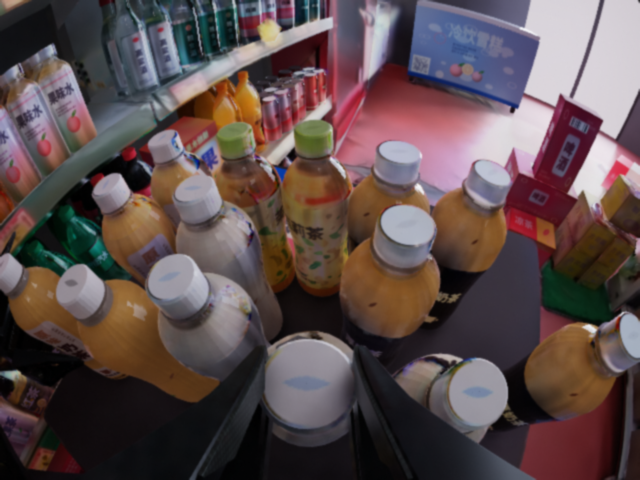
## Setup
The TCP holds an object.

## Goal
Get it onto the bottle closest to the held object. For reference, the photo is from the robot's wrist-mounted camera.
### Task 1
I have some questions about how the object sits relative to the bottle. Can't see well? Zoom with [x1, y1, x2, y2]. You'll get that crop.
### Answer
[210, 250, 440, 480]
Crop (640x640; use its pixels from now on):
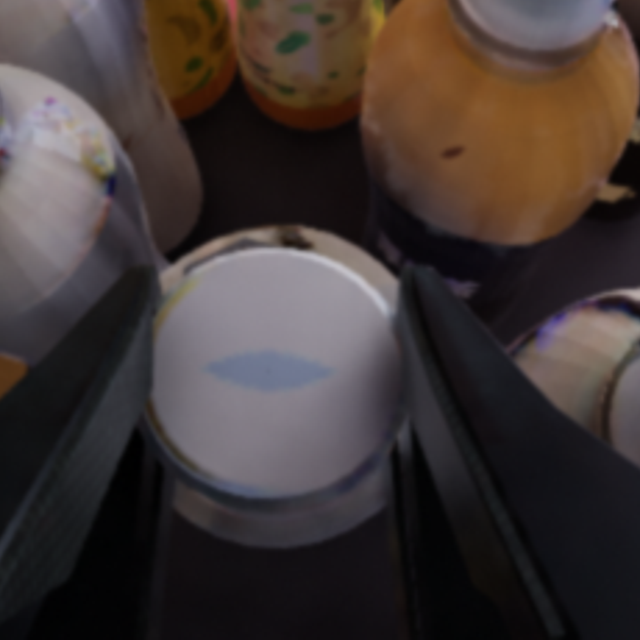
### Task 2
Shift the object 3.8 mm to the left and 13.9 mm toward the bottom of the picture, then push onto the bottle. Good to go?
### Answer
No. That move goes the wrong way. Swing the object's rear end 3° toward the bottom of the picture, pivoting on its lower end. Move the object 3.8 mm to the left and 13.9 mm toward the top of the picture. Then guide it straight on.
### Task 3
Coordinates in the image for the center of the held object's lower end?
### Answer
(277, 405)
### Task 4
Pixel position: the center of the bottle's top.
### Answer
(254, 319)
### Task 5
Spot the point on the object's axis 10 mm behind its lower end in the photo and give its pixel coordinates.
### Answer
(272, 388)
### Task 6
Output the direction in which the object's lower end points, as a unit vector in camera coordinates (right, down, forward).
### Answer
[0.02, 0.67, 0.74]
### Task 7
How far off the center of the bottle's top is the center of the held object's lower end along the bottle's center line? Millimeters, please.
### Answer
8.8 mm
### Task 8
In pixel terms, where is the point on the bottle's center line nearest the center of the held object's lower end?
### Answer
(250, 303)
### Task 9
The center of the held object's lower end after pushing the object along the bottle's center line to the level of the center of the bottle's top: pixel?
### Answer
(279, 414)
